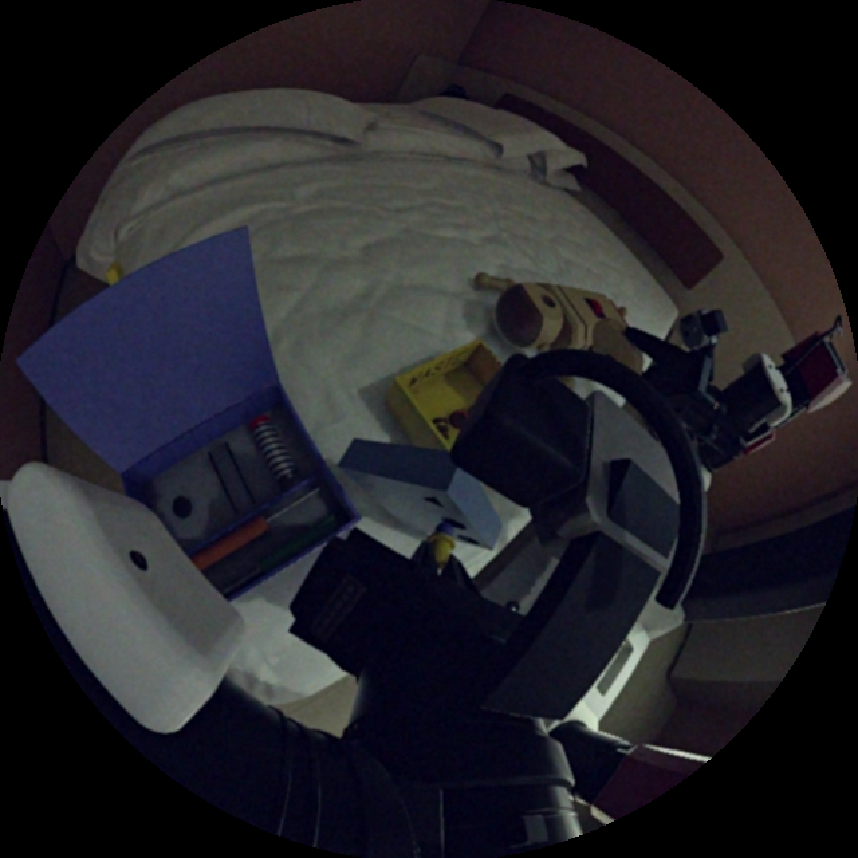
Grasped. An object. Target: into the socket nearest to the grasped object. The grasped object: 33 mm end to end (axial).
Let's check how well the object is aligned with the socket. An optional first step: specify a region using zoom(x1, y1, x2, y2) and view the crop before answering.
zoom(380, 460, 520, 600)
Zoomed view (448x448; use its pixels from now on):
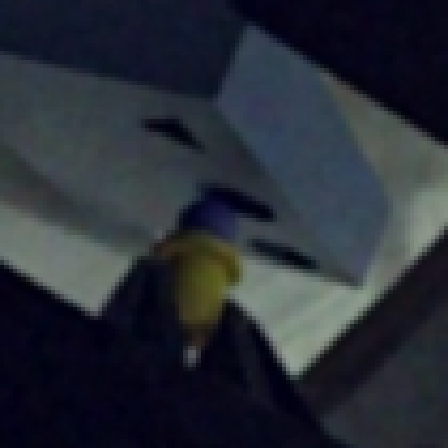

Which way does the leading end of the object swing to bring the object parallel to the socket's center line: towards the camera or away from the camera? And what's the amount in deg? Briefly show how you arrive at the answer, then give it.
If it were straight, the object would be seen about 77° from end-on
It's seen about 52° from end-on
Its rear end leans 77 - 52 = 25° towards the camera, so its leading end points away from the camera
Answer: Towards, 25°

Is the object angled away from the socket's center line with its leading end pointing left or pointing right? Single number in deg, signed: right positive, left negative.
-7

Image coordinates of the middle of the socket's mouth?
[236, 202]

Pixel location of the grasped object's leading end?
[210, 212]

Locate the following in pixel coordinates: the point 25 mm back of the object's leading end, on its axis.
[185, 304]

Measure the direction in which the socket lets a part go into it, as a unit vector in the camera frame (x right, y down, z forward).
[0.40, -0.78, 0.48]

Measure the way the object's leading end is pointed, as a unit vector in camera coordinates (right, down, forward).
[0.24, -0.52, 0.82]

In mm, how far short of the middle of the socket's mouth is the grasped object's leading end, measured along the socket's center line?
6.2 mm

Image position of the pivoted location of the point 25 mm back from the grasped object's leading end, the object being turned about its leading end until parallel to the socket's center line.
[165, 315]

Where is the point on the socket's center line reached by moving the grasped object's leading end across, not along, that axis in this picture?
[225, 227]

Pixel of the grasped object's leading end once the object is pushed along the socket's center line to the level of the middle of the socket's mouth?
[221, 188]

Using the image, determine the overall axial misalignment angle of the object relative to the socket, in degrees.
26°
